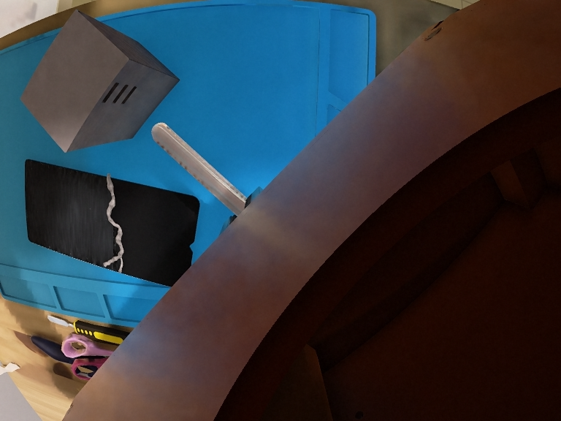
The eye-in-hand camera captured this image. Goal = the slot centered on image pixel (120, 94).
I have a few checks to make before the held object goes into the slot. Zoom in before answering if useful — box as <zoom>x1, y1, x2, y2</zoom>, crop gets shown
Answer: <zoom>90, 50, 230, 190</zoom>
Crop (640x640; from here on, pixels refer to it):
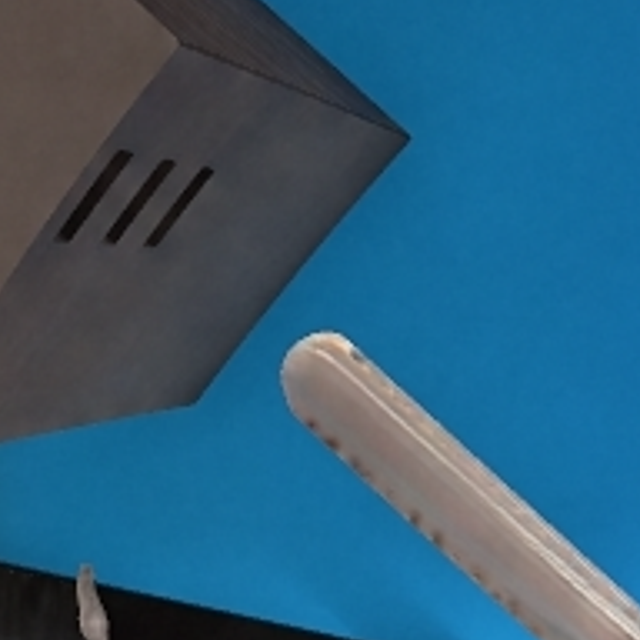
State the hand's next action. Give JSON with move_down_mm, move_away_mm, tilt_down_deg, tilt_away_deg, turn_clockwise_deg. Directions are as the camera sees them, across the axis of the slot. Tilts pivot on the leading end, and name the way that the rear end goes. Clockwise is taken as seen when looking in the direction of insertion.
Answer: {"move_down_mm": 0.4, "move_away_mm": -7.6, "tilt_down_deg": 1, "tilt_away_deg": 0, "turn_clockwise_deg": 1}
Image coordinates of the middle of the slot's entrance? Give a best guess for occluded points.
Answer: [138, 202]
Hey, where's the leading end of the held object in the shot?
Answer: [293, 347]
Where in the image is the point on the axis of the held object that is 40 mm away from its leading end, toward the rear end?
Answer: [559, 593]
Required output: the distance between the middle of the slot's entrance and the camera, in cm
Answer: 14.9 cm
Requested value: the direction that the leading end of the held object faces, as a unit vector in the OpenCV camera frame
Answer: [-0.71, -0.66, -0.24]
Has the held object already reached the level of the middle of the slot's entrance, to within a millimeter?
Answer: no
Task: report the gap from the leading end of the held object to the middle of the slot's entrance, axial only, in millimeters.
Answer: 22.6 mm
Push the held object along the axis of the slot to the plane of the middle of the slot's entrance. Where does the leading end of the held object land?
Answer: [160, 218]
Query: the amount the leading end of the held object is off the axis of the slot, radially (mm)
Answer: 7.6 mm
